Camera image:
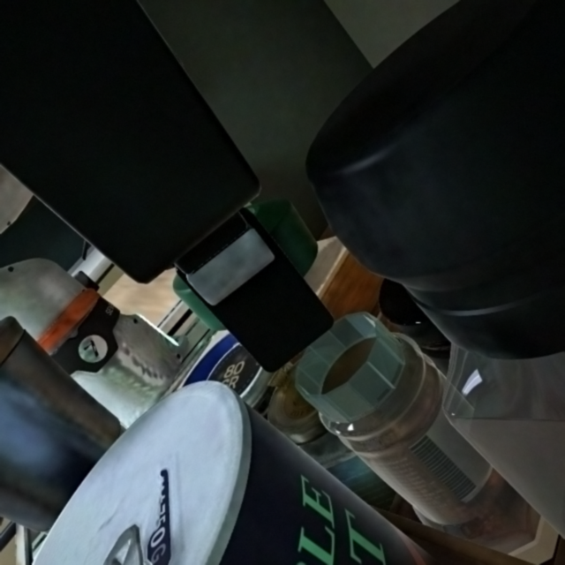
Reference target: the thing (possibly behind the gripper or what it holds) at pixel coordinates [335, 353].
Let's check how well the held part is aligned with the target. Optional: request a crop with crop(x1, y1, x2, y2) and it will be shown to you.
crop(190, 190, 460, 460)
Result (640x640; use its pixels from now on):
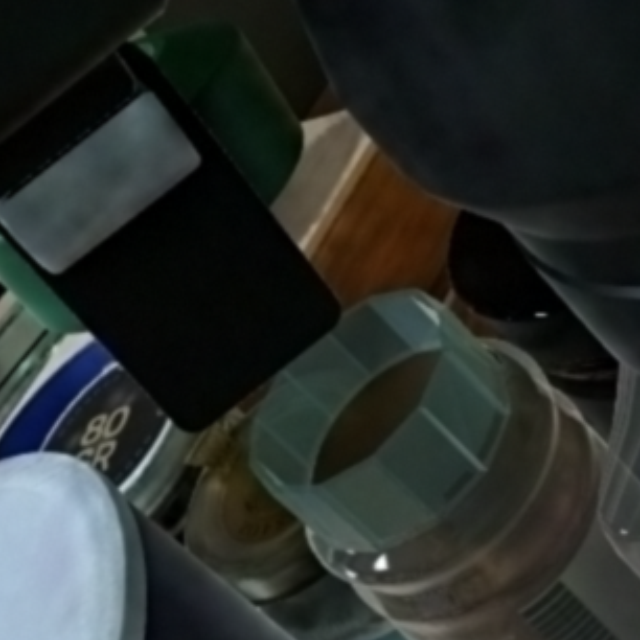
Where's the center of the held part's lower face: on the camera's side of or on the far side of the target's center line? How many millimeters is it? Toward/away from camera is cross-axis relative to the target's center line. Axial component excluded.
Camera's side, 0.6 mm
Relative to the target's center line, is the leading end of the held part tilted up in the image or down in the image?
Down
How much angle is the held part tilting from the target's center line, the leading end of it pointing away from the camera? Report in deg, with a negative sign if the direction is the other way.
0
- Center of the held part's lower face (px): (168, 219)
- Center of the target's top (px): (344, 386)
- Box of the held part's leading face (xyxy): [38, 115, 305, 336]
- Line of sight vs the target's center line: 58°
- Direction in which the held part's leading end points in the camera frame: [0.56, 0.74, 0.37]
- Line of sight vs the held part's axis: 70°
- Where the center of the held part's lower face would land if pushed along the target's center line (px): (344, 389)
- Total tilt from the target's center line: 7°
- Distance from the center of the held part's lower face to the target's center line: 0.6 mm
